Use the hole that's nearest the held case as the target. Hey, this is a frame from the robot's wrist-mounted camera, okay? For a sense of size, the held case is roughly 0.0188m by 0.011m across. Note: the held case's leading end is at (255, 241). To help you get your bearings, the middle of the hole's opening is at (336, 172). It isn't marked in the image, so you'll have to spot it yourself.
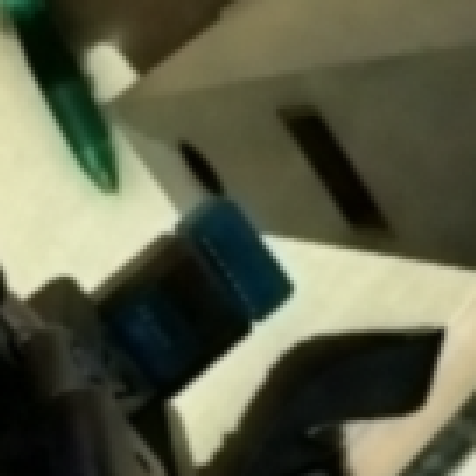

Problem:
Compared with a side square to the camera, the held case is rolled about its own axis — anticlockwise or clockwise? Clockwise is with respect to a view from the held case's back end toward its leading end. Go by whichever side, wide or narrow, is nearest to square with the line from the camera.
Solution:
Clockwise

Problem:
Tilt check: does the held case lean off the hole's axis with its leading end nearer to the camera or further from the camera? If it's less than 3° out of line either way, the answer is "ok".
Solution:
ok

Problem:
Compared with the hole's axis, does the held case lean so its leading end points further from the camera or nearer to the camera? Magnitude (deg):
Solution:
0°
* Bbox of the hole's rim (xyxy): [282, 115, 391, 230]
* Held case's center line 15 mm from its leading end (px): (182, 302)
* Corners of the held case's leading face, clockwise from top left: (209, 193), (234, 194), (302, 291), (275, 284)
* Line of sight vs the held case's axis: 75°
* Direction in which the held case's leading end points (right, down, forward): [0.77, -0.64, 0.04]
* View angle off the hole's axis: 69°

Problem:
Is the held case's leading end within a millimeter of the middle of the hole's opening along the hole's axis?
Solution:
No
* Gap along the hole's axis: 17.7 mm
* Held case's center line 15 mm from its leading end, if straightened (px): (181, 300)
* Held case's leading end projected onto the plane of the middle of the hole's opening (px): (338, 175)
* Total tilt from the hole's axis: 1°
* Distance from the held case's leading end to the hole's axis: 0.5 mm
